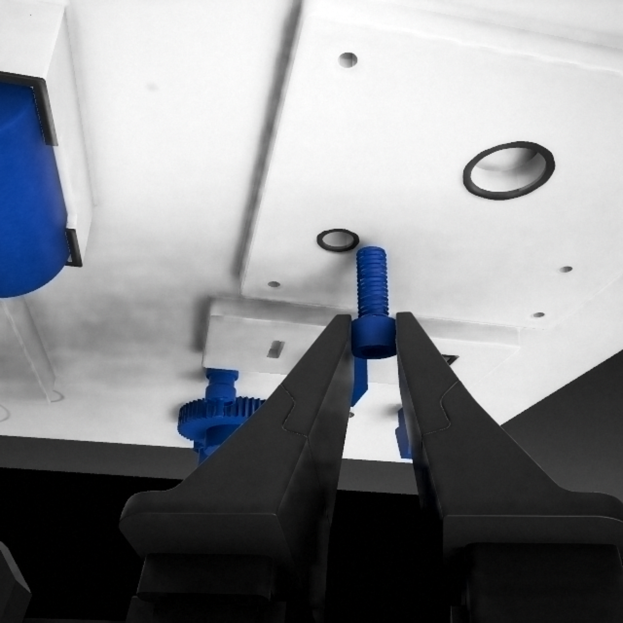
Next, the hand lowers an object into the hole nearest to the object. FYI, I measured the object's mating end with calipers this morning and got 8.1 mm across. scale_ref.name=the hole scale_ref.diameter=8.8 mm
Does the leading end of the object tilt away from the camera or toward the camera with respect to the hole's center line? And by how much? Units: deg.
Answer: Toward, 6 deg
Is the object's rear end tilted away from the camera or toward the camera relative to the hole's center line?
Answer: Away
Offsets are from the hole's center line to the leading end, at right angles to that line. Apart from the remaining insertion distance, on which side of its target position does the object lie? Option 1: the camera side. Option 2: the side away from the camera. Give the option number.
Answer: 1
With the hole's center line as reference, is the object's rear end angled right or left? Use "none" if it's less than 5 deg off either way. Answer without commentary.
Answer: none
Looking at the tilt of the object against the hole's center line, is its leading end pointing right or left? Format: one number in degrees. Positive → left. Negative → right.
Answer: 0
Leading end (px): (371, 253)
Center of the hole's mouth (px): (338, 240)
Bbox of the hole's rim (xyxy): [322, 231, 353, 249]
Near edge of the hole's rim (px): (337, 231)
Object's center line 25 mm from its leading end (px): (374, 340)
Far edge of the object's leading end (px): (370, 259)
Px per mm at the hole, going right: 3.6
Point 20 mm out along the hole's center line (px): (338, 304)
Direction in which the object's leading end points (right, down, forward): [0.00, -0.93, 0.36]
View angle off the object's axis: 64 deg
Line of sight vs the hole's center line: 57 deg
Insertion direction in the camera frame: [0.01, -0.89, 0.45]
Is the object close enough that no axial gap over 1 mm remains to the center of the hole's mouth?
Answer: No
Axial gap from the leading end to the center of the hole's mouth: 4.8 mm
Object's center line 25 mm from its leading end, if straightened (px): (373, 336)
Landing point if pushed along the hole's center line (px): (370, 238)
